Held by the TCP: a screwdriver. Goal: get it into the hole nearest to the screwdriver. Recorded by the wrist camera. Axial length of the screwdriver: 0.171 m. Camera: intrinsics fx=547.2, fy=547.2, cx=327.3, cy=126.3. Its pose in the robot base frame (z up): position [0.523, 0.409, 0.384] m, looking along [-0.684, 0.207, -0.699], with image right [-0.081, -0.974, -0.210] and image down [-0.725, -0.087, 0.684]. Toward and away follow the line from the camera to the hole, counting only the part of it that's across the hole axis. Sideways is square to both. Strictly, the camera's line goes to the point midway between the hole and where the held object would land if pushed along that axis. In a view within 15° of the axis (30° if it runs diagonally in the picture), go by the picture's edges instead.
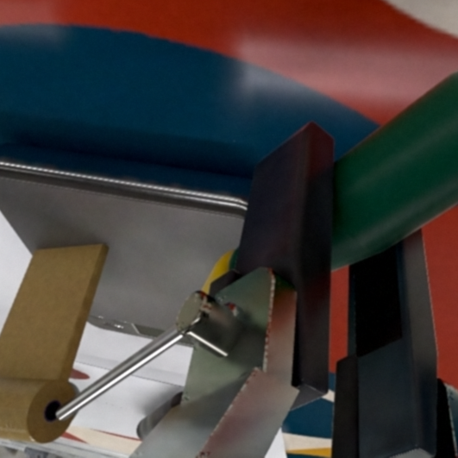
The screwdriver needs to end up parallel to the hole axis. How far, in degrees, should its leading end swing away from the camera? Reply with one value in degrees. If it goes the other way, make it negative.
-16

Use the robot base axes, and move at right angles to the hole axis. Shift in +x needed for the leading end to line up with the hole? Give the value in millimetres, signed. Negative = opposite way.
-1.2

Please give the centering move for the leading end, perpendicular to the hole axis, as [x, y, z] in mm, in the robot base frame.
[-1.2, -0.4, -1.1]

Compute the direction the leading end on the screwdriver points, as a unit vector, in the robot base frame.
[-0.63, 0.73, 0.27]

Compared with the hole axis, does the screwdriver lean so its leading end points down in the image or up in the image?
down

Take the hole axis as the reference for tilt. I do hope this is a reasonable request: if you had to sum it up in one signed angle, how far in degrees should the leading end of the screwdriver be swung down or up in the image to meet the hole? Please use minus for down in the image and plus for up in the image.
+21°

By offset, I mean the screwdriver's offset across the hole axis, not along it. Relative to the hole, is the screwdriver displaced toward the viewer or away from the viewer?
Toward the viewer

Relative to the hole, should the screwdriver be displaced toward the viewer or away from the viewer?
Away from the viewer

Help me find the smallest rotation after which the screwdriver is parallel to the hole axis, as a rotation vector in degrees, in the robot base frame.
[-15, -5, -21]

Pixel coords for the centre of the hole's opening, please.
[52, 411]

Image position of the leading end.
[61, 414]

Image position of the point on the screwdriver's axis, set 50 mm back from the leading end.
[156, 347]

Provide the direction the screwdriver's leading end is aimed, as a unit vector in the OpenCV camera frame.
[-0.72, 0.57, 0.40]

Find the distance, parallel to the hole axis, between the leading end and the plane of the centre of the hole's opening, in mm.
6.1 mm

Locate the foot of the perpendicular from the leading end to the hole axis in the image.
[66, 412]

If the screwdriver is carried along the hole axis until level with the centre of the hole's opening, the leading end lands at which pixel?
[48, 412]

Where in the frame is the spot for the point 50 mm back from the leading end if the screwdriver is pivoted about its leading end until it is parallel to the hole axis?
[187, 426]

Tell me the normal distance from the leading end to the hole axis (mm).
1.6 mm
